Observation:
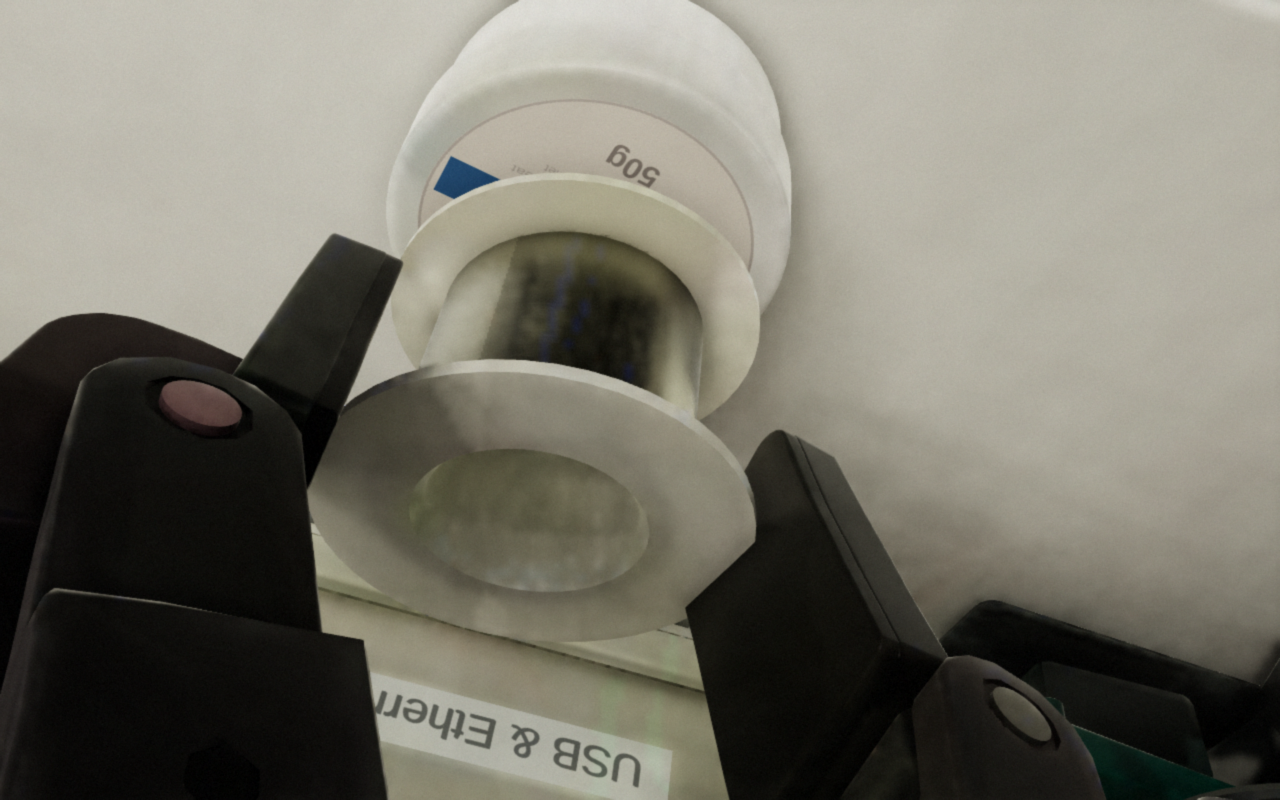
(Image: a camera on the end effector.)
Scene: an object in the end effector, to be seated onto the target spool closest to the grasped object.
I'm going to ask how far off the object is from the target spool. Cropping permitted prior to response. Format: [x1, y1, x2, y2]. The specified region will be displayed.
[170, 0, 920, 750]
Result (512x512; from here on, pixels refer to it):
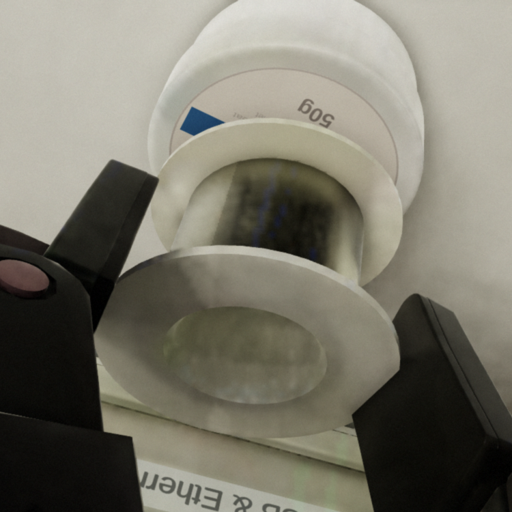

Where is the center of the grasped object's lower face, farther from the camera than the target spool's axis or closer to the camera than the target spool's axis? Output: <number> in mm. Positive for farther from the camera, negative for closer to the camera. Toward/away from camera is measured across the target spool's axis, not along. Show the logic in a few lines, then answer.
Leading end at (276, 219), target spool at (281, 169)
Gap along the axis ≈ 27.8 mm
Pushed straight on, it lands at (297, 133)
Its miss has a component of 39.3 px closer to the camera
Scale that way ≈ 3.95 px/mm
Offset = 39.3 / 3.95 = 9.9 mm
So: -9.9
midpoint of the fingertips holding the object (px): (264, 291)
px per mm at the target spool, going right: 4.7
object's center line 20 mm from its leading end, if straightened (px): (256, 300)
